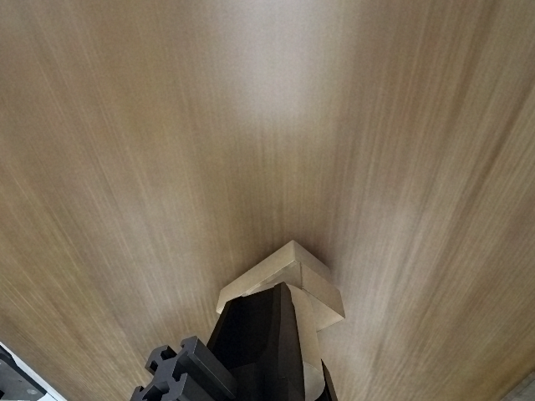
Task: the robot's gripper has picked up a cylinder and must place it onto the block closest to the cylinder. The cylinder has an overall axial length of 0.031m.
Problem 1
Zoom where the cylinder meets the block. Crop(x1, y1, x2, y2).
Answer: crop(120, 81, 440, 401)
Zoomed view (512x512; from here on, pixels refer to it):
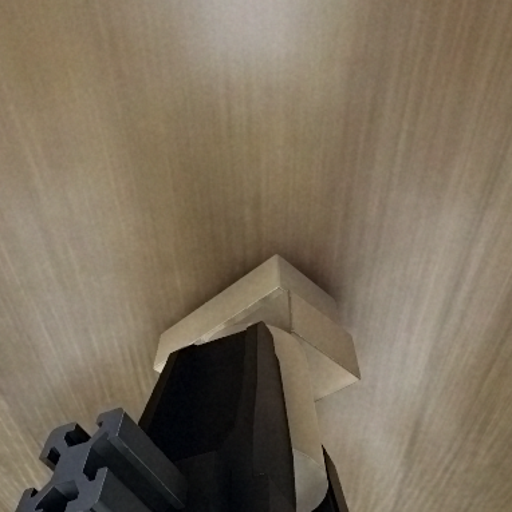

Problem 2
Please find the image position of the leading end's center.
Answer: (253,362)

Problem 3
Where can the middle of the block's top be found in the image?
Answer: (251,397)

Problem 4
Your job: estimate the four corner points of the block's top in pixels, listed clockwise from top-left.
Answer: (152,413), (292,330), (363,380), (220,447)

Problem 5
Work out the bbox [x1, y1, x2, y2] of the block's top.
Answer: [152, 330, 363, 447]

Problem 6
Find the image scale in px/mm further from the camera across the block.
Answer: 1.8

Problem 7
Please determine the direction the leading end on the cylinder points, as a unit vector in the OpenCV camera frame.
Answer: [0.02, -0.45, 0.89]

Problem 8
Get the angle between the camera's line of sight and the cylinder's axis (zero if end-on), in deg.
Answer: 49 degrees

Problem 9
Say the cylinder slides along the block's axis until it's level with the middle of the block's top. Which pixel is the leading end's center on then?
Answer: (253,353)

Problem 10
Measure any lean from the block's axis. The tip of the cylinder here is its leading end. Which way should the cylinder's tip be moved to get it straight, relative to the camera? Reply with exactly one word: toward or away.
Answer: toward

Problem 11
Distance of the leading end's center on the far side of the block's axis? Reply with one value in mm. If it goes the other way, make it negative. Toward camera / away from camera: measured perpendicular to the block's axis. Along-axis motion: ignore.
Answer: -22

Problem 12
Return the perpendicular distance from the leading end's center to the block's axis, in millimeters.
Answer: 22 mm
